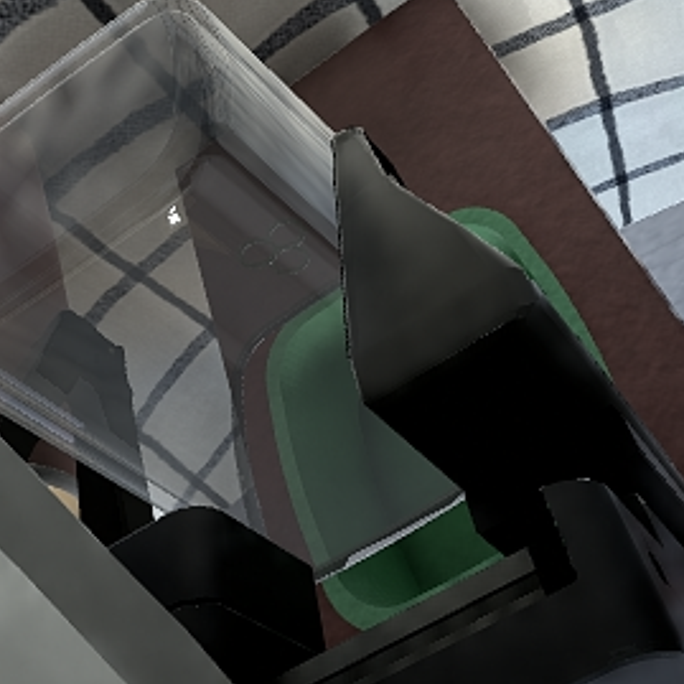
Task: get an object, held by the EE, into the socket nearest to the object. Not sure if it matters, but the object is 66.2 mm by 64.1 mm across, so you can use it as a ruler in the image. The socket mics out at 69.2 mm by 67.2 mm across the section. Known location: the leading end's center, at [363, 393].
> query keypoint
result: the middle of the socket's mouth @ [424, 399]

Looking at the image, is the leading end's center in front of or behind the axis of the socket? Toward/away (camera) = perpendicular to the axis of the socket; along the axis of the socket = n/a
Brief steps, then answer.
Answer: Leading end at [363, 393], socket at [424, 399]
Gap along the axis ≈ 9.6 mm
Pushed straight in, it lands at [384, 403]
Its miss has a component of 35.6 px away from the viewer
Scale that way ≈ 4.0 px/mm
Offset = 35.6 / 4.0 = 8.9 mm
=> Behind

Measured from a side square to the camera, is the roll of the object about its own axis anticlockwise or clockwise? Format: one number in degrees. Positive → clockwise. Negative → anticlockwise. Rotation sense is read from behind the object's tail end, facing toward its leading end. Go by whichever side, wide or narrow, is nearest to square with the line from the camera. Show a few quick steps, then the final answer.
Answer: Across its leading end, its midline runs from [241, 469] to [491, 313]
Square to the camera, that would run from [267, 528] to [450, 269]
So it's rolled about 29° clockwise
=> 29

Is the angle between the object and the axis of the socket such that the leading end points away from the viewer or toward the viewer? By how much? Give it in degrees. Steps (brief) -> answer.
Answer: If it were straight, the object would be seen about 33° from end-on
It's seen about 40° from end-on
Its tail end leans 40 - 33 = 7° away from the viewer, so its leading end points toward the viewer
=> 7 degrees toward

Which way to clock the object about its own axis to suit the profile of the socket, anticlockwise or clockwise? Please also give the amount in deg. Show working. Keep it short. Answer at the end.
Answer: Across its leading end, its midline runs from [241, 469] to [491, 313]
Matched to the socket, that would run from [241, 466] to [492, 315]
So it's rolled about 1° anticlockwise
=> 1 degree clockwise

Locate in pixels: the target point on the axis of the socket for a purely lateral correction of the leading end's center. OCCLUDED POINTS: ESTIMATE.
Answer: [404, 388]
